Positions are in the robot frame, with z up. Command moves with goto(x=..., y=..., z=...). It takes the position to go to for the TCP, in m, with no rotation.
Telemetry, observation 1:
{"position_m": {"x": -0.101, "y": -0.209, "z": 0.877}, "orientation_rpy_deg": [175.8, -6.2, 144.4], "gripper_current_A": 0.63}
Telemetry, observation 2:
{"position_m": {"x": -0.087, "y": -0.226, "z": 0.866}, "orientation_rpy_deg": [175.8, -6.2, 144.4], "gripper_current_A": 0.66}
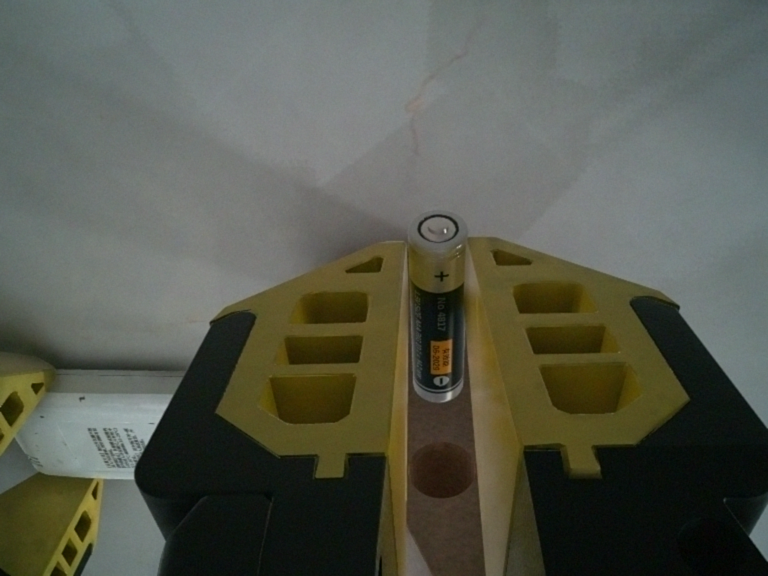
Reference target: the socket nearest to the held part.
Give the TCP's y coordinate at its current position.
-0.226 m
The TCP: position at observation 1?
{"x": -0.101, "y": -0.209, "z": 0.877}
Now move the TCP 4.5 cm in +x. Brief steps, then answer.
Now at {"x": -0.087, "y": -0.226, "z": 0.866}
Move by {"x": 0.045, "y": 0.000, "z": 0.000}
x: -0.087 + 0.045 = -0.042
y: -0.226 + 0.000 = -0.226
z: 0.866 + 0.000 = 0.866
Answer: goto(x=-0.042, y=-0.226, z=0.866)
